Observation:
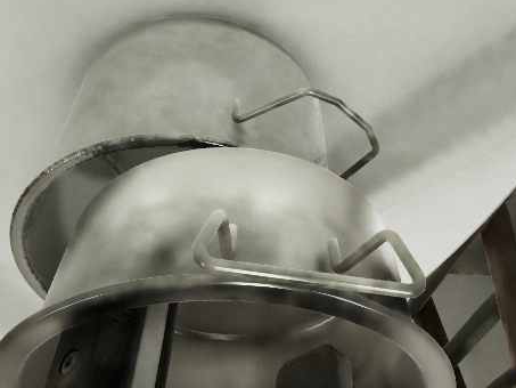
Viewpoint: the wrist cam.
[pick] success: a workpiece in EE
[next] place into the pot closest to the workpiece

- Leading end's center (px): (235,255)
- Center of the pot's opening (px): (184,266)
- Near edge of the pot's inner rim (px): (190,148)
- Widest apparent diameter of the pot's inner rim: 315 px
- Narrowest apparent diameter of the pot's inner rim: 195 px
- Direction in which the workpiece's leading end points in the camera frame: [-0.03, -0.68, 0.73]
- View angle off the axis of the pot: 52 degrees
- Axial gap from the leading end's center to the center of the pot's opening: 3 mm
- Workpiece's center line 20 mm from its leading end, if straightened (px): (232,317)
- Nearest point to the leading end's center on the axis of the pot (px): (183,274)
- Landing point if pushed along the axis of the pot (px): (235,247)
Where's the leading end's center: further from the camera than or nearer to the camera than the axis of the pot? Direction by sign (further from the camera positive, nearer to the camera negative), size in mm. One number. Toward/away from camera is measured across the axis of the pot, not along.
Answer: -10
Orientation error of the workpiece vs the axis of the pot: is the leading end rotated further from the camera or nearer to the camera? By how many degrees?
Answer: Nearer, 1 degree
